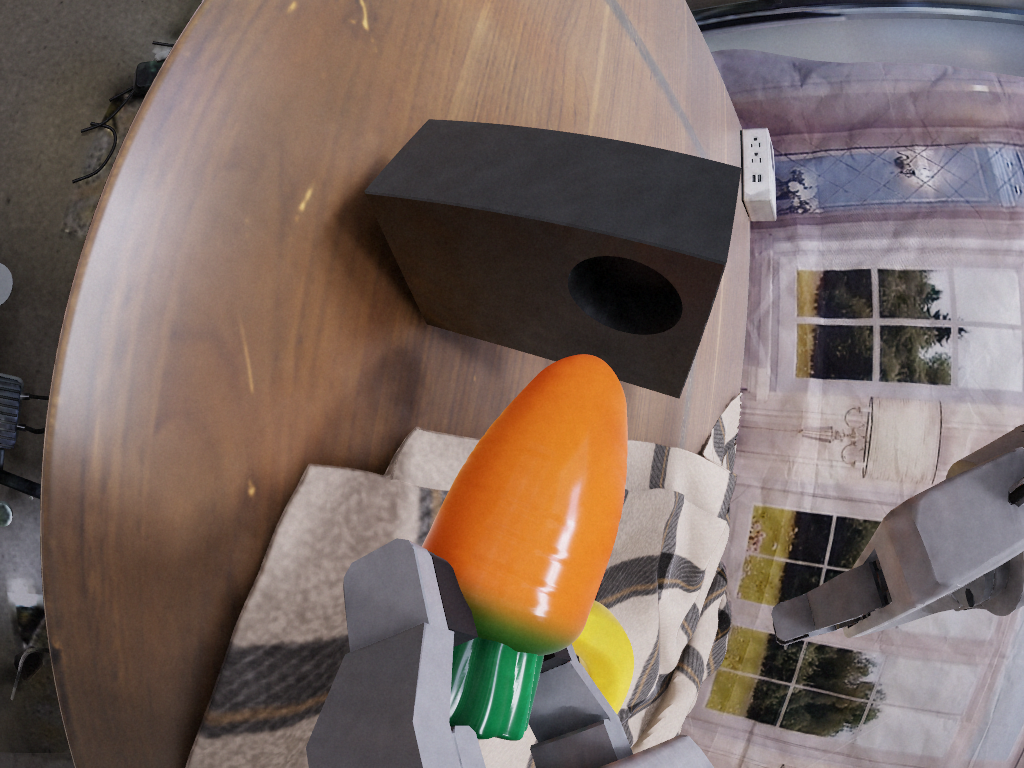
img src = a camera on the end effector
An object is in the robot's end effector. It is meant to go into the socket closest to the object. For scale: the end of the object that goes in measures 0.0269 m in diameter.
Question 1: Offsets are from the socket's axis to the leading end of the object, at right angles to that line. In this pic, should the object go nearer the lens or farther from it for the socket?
Nearer
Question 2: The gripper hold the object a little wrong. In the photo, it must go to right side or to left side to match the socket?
Right side
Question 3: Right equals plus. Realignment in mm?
1.7 mm
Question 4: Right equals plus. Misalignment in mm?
-1.7 mm
